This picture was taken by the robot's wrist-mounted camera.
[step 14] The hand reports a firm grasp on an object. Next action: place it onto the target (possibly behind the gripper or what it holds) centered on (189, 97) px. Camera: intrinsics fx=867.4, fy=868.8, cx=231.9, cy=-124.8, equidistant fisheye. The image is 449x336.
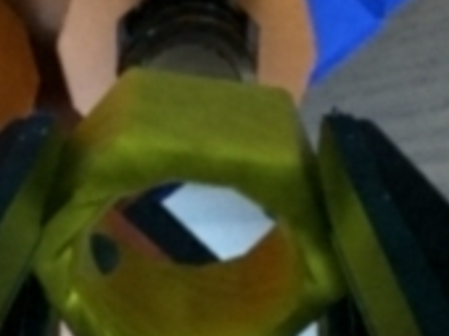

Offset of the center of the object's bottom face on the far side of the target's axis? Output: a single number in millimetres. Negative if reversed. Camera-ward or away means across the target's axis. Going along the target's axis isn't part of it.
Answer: 0.1
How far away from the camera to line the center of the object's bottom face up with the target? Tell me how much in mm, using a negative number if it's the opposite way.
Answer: -0.1
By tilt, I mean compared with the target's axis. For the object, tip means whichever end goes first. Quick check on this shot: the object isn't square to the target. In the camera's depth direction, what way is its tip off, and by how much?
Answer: Toward the camera, 5.5°
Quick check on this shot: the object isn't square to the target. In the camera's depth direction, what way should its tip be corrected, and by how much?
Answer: Away from the camera, 5.5°
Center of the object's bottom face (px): (189, 188)
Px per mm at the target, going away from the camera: 6.3
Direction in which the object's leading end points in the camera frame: [-0.03, -0.23, 0.97]
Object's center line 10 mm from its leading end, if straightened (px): (190, 233)
